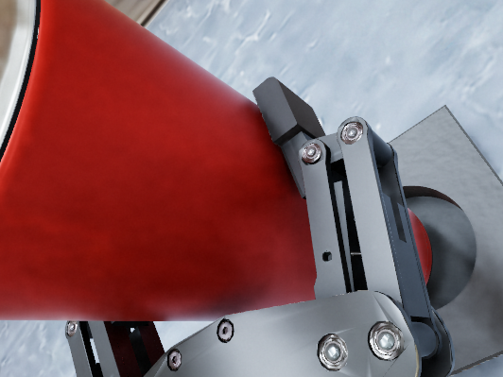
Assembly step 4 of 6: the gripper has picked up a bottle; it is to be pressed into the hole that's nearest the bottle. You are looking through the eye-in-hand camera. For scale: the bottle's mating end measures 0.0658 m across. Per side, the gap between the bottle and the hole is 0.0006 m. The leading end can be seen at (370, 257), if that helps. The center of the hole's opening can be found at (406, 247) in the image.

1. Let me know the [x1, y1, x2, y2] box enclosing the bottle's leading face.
[317, 198, 432, 321]
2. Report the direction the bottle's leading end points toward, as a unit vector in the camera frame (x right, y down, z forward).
[0.55, 0.26, 0.80]
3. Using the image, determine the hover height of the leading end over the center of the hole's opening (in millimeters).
3
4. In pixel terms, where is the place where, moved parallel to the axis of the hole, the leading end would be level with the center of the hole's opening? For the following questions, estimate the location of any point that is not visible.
(372, 258)
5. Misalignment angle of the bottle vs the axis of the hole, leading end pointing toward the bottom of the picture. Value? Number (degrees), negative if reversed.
-1
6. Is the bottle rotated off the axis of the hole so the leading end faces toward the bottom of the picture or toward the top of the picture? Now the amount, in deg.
1 degree up
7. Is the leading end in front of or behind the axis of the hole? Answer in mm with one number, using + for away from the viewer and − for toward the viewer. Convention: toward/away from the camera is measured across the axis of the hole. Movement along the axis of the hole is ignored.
15
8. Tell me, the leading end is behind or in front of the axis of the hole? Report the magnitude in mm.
15 mm behind
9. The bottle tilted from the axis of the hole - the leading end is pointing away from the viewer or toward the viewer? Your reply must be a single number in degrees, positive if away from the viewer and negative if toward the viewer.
0
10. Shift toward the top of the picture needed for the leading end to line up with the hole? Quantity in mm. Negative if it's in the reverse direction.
12
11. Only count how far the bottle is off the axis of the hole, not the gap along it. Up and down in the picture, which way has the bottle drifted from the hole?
Down
